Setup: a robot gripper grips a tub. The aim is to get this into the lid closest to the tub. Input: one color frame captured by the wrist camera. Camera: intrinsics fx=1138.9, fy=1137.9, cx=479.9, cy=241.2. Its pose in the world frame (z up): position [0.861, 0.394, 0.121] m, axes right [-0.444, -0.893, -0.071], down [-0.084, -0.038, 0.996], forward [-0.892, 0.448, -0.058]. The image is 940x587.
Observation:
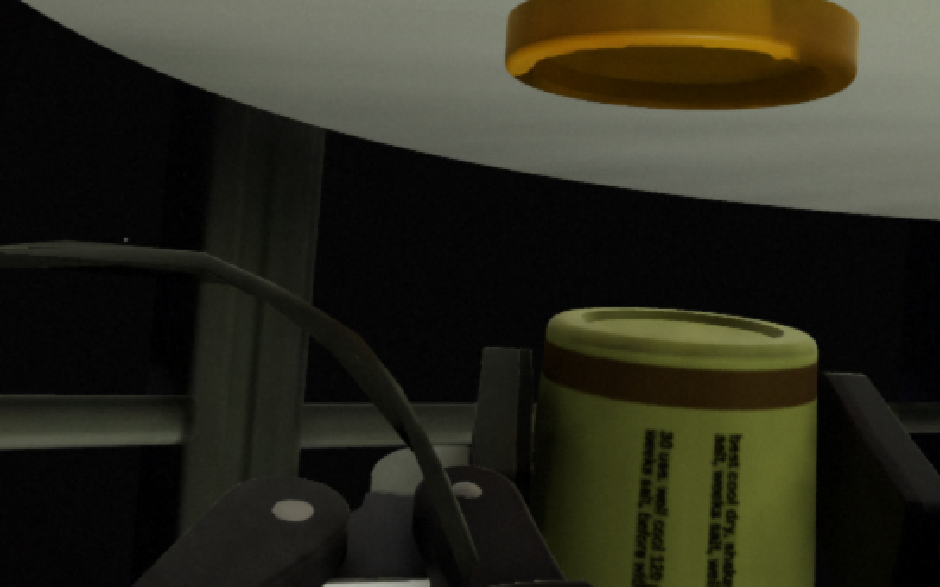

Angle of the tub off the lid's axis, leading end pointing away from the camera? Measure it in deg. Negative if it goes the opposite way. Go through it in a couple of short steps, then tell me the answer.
If it were straight, the tub would be seen about 90° from end-on
It's seen about 97° from end-on
Its rear end leans 97 - 90 = 7° farther from the camera, so its leading end points closer to the camera
Answer: -7

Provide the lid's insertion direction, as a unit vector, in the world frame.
[0.00, 0.00, -1.00]

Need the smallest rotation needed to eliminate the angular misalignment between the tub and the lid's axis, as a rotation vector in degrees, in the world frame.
[2, 7, 0]

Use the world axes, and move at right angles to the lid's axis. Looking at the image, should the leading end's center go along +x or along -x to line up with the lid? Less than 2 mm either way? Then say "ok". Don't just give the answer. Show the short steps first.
Move right ≈ -2.8 mm, along [-0.29, -0.96, 0.00]
Move farther from the camera ≈ 3.6 mm, along [-0.96, 0.29, 0.00]
x: -2.8 × -0.29 + 3.6 × -0.96 = -2.6 mm
Answer: -x

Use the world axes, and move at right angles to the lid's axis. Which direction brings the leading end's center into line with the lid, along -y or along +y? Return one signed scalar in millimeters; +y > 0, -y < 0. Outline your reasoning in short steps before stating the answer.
Move right ≈ -2.8 mm, along [-0.29, -0.96, 0.00]
Move farther from the camera ≈ 3.6 mm, along [-0.96, 0.29, 0.00]
y: -2.8 × -0.96 + 3.6 × 0.29 = 3.7 mm
Answer: 3.7

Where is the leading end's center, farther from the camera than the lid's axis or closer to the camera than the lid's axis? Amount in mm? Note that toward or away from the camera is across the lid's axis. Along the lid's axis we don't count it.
3.6 mm closer

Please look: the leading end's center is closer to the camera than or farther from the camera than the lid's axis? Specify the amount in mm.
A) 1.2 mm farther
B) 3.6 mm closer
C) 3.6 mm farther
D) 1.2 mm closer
B

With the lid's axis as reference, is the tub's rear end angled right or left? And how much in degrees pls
0°

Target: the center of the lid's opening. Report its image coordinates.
(675, 78)

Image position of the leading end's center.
(680, 323)

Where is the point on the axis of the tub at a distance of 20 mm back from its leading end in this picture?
(671, 462)

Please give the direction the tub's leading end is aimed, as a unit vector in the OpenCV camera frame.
[0.05, -1.00, -0.07]

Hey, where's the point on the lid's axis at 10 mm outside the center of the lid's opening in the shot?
(671, 145)

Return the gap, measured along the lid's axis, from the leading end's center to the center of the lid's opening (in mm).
35.8

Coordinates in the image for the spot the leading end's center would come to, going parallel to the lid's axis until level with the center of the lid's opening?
(695, 73)

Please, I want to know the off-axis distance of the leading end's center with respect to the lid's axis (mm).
4.6
